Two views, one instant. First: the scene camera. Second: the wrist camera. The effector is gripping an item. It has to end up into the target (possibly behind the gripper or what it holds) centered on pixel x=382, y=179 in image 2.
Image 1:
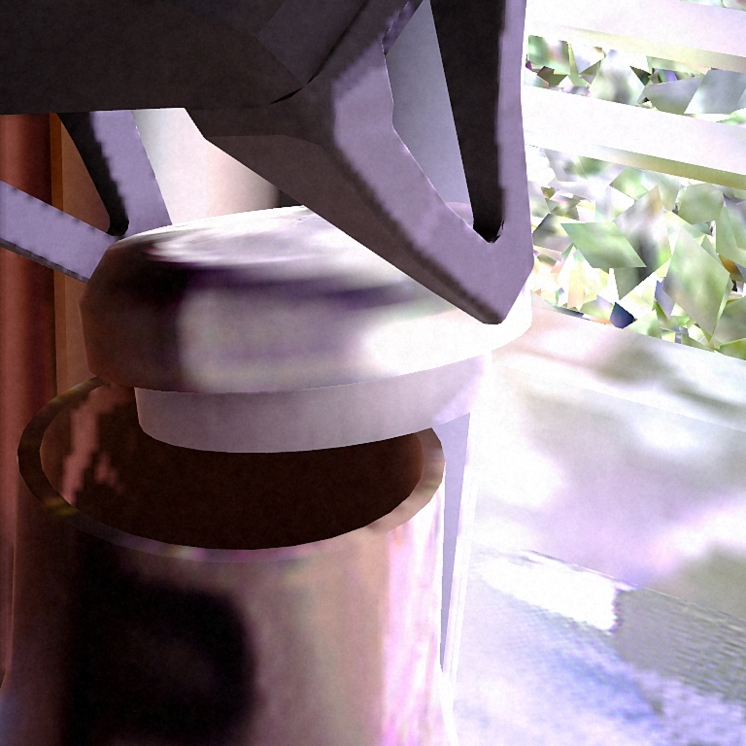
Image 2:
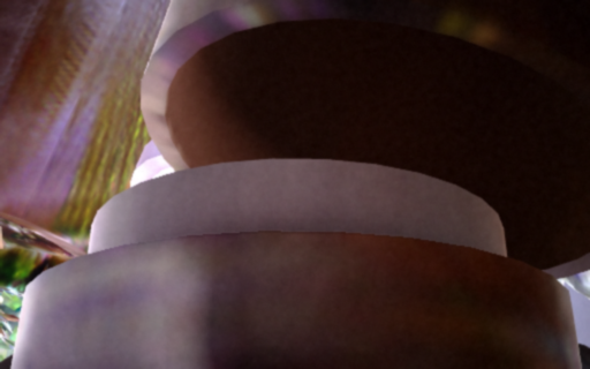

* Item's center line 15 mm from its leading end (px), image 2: [296, 338]
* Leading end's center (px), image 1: [316, 399]

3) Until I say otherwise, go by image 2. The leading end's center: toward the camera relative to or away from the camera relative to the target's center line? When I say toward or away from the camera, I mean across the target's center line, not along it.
Away

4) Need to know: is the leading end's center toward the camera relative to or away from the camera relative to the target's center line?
Away
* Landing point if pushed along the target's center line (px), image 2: [313, 192]
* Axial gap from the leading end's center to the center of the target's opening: 11 mm
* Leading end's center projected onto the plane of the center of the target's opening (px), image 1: [313, 449]

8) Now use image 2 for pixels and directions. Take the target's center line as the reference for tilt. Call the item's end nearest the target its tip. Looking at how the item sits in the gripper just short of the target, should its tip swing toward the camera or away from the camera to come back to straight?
Its tip should swing 3° away from the camera.

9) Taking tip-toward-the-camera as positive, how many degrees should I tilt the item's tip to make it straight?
-3 degrees

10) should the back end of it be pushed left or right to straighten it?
left

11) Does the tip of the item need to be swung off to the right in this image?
Yes.
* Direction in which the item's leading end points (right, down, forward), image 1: [0.09, 0.97, 0.24]
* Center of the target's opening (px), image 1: [234, 446]
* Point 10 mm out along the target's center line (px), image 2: [369, 235]
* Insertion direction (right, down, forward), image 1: [-0.07, 0.90, 0.43]
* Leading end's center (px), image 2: [297, 247]
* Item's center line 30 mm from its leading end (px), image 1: [300, 240]
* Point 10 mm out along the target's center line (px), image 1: [235, 399]

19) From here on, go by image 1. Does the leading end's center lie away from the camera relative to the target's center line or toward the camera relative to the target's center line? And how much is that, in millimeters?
0 mm
